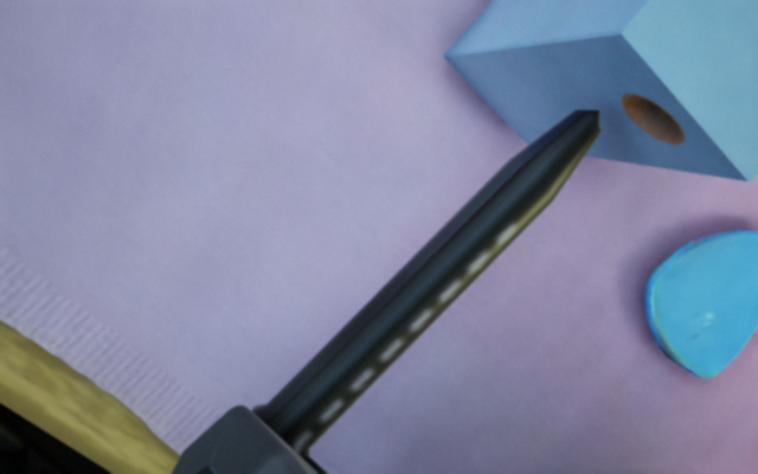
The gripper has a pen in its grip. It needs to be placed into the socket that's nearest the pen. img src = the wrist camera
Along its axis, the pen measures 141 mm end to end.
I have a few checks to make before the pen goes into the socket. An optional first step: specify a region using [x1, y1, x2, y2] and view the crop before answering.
[388, 0, 758, 370]
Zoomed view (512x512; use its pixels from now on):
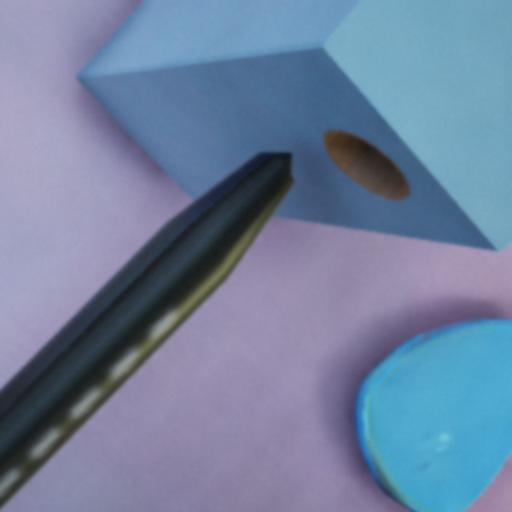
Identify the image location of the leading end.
[291, 152]
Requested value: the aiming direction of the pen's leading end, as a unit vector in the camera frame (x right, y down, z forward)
[0.70, -0.71, -0.01]
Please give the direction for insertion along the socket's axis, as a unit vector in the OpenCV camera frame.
[0.66, -0.75, 0.03]
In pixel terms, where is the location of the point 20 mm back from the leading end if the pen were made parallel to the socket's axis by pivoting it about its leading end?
[185, 272]
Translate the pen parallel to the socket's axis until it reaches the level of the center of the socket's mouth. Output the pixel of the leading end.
[311, 130]
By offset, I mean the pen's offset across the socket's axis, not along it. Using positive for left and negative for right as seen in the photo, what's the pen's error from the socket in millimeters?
+7.7 mm
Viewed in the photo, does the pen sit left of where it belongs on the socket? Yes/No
Yes
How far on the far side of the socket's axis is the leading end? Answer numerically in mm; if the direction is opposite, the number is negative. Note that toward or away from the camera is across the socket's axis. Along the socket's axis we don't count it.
2.5
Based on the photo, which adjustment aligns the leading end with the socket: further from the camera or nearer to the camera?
Nearer
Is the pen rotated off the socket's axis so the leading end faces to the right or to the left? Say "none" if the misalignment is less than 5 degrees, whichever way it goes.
none
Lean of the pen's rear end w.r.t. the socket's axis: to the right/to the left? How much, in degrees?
3 degrees left
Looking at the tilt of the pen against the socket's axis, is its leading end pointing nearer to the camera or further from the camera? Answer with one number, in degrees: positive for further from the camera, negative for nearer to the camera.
-2
